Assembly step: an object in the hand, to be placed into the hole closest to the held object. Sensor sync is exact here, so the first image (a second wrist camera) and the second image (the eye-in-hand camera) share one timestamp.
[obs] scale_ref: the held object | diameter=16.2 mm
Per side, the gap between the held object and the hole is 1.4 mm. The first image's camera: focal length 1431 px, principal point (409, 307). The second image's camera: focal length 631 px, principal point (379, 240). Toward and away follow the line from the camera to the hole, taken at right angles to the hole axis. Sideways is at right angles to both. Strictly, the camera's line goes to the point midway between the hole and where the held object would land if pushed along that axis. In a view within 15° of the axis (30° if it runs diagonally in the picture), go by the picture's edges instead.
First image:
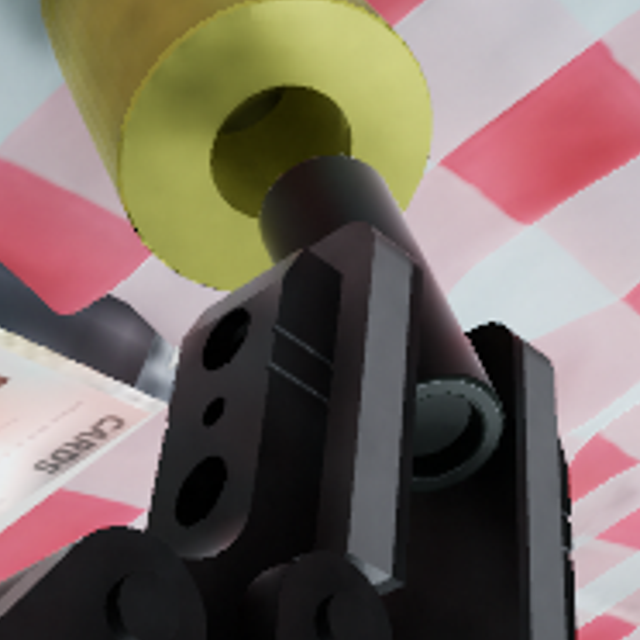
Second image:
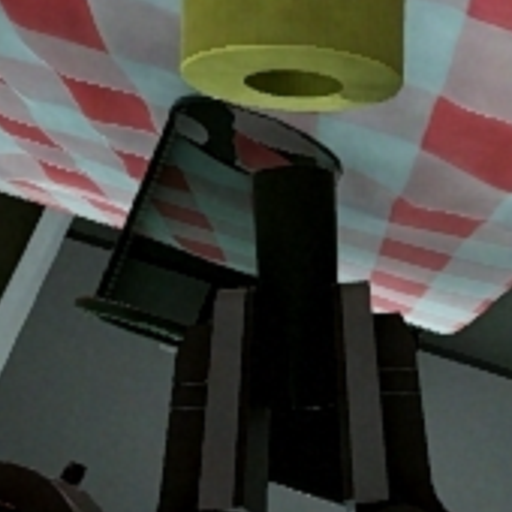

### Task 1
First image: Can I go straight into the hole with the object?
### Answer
No. Swing the object's rear end 4° to the right and 3° away from the viewer, pivoting on its leading end. Then slide it straight in.
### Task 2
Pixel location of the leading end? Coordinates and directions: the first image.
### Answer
(325, 215)
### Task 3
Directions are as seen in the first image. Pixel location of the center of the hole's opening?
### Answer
(282, 154)
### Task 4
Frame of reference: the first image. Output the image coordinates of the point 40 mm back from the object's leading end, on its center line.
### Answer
(425, 415)
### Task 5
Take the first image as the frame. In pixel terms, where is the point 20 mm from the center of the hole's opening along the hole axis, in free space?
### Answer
(334, 229)
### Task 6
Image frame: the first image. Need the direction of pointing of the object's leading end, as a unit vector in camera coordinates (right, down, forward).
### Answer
[-0.29, -0.53, 0.80]
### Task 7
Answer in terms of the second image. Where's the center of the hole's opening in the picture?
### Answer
(293, 84)
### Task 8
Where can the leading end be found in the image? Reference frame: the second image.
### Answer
(293, 173)
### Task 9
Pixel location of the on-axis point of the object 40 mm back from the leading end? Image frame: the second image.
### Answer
(303, 385)
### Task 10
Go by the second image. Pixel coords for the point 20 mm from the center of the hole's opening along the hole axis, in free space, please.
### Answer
(291, 188)
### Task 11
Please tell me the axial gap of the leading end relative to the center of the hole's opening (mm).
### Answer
17.2 mm
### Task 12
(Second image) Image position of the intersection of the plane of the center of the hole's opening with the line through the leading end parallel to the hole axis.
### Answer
(296, 85)
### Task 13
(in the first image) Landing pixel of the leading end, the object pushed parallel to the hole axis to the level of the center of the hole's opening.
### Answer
(281, 151)
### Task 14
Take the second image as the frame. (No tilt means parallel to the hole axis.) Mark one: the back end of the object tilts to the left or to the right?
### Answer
right
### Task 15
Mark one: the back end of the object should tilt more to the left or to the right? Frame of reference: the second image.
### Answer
left
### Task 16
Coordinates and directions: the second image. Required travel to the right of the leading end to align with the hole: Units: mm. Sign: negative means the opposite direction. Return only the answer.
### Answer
-0.4
